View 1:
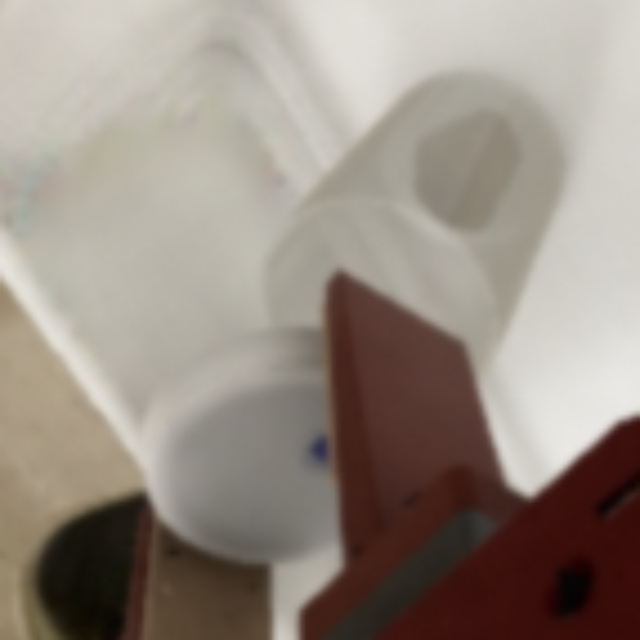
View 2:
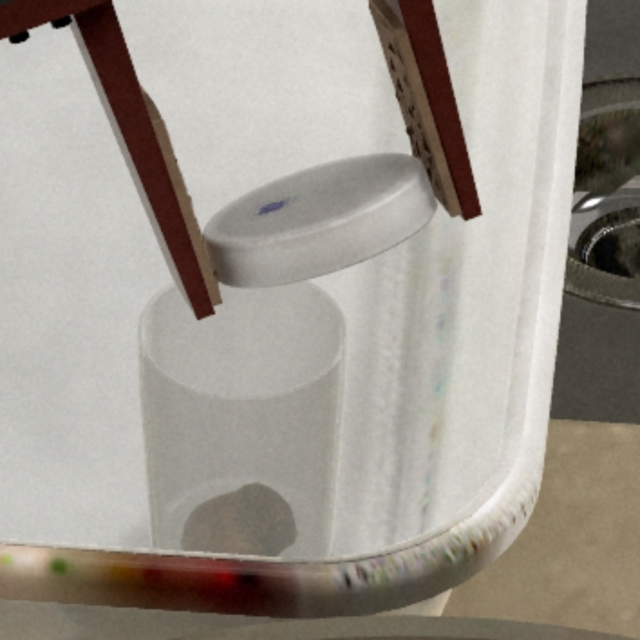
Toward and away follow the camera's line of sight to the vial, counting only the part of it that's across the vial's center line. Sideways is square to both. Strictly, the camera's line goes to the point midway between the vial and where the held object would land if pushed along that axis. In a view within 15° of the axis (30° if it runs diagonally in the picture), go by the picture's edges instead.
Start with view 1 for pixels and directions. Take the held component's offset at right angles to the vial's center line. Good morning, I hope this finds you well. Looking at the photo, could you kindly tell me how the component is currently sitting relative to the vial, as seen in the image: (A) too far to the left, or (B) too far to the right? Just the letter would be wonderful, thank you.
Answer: A
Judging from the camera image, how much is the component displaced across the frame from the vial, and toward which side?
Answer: 1.9 mm toward the left
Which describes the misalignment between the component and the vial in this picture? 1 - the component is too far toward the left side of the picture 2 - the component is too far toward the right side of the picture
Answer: 1
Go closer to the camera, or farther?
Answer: Closer.
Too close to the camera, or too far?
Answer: Too far.
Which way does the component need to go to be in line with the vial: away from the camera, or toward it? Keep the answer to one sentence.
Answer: It needs to go toward the camera.
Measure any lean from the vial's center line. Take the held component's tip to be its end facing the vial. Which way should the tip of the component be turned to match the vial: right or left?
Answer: Right
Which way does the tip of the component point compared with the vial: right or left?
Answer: Left
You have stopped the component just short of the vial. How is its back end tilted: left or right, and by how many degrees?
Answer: Right, 27°
